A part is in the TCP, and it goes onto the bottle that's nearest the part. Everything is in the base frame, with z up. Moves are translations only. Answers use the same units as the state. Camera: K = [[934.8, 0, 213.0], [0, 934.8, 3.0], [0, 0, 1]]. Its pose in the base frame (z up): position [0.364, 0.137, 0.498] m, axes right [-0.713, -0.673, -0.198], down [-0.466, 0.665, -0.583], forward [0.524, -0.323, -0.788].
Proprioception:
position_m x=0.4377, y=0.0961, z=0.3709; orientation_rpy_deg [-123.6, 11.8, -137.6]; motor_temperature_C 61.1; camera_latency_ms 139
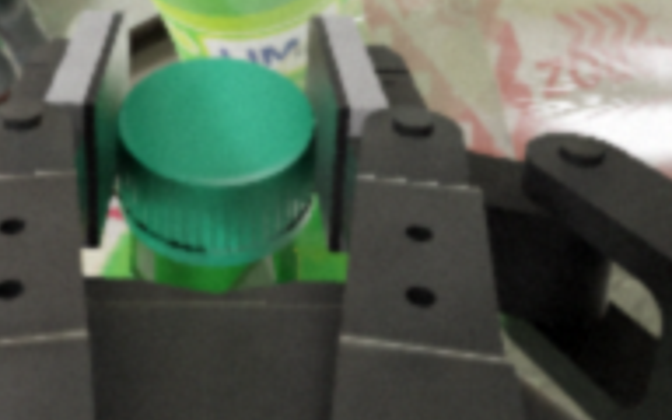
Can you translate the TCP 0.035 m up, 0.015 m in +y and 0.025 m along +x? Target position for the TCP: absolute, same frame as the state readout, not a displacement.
x=0.4627, y=0.1111, z=0.4059
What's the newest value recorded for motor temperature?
61.1 C
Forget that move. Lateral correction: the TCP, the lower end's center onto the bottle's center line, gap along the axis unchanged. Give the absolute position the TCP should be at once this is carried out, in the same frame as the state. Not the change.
x=0.4432, y=0.1011, z=0.3709
